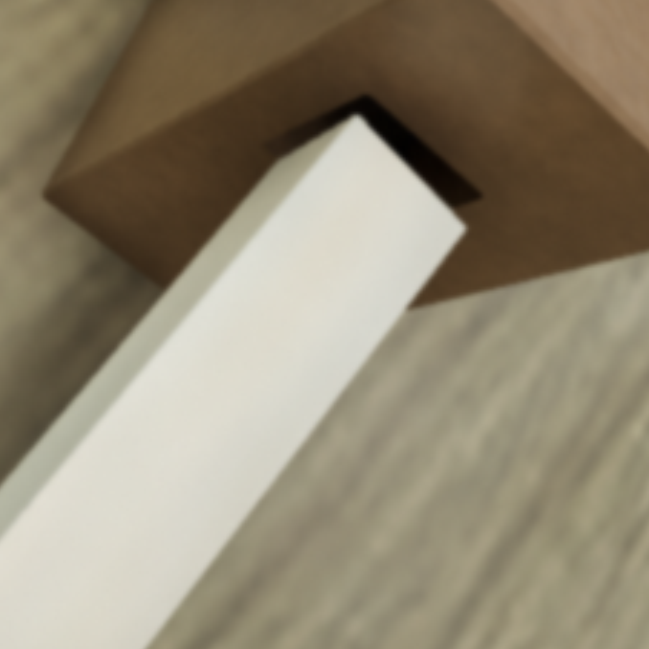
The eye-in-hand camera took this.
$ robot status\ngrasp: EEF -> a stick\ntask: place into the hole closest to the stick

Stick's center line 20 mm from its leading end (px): [190, 412]

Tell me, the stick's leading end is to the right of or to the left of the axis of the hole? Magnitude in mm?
0.6 mm right

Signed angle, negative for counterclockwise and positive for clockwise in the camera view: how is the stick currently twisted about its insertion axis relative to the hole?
-7°

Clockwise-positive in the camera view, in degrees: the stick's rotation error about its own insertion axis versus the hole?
-7°
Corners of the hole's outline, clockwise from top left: [260, 143], [367, 92], [486, 197], [370, 235]
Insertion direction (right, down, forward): [0.44, -0.82, 0.36]
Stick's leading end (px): [368, 192]
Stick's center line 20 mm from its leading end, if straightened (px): [252, 449]

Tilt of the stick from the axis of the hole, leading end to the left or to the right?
Right

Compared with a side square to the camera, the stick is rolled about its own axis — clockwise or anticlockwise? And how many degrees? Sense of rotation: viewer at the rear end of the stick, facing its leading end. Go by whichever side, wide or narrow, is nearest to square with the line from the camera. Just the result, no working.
15 deg clockwise

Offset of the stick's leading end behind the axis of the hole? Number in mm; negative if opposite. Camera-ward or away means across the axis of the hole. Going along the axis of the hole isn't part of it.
-2.4

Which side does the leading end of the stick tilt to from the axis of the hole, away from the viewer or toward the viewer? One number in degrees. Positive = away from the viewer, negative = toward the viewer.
0
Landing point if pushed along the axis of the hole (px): [386, 154]
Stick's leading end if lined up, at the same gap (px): [352, 206]
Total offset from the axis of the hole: 2.4 mm
